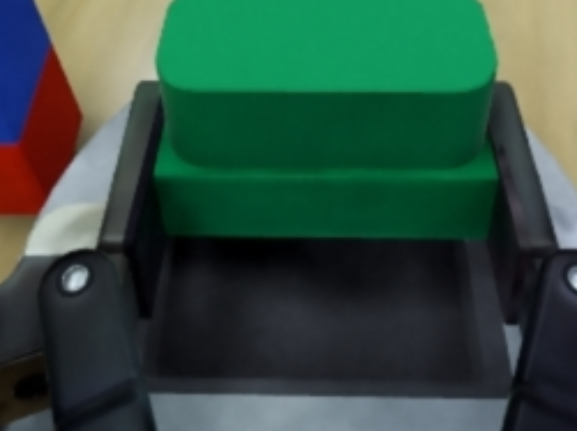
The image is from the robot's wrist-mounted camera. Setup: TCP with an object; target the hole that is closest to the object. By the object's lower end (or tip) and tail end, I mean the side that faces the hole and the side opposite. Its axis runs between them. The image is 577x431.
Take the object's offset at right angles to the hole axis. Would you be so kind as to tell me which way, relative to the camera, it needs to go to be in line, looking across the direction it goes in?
Toward the camera
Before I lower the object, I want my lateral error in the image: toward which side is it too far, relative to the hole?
The right.
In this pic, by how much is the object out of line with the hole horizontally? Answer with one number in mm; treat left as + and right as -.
-3.4 mm
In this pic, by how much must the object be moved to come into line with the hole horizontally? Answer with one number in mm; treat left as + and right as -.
+3.4 mm
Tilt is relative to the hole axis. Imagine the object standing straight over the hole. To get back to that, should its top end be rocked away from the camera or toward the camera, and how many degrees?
Toward the camera, 9 degrees.
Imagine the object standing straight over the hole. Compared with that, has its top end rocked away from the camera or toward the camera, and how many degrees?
Away from the camera, 9 degrees.
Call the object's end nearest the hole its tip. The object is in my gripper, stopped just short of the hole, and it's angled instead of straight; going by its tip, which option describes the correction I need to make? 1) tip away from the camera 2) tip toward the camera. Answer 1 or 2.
1
